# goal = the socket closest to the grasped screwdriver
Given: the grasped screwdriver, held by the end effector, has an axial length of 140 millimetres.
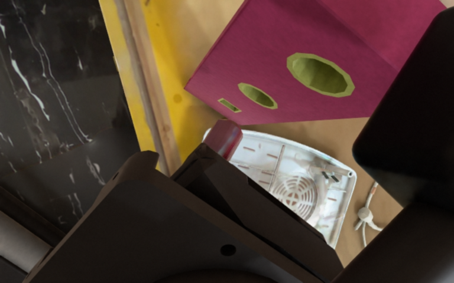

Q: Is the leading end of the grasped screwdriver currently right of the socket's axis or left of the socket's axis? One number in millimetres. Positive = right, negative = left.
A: -4.8
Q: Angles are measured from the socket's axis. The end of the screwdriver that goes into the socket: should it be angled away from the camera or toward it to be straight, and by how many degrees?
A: Toward the camera, 16°
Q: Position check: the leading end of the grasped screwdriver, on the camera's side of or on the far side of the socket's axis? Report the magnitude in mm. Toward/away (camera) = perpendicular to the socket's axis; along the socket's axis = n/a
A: Hard to tell from this view: probably between 9.0 mm to the camera's side and 1.0 mm to the far side. A closer look or another angle would help.
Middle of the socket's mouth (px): [257, 96]
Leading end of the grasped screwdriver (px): [232, 124]
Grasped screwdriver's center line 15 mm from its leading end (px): [221, 142]
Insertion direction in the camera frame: [0.52, -0.85, 0.10]
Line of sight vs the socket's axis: 73 deg
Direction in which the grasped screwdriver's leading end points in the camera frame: [0.47, -0.80, 0.37]
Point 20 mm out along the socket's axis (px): [242, 120]
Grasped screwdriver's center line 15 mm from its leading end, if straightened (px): [220, 143]
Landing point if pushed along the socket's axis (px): [252, 90]
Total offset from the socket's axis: 7.2 mm
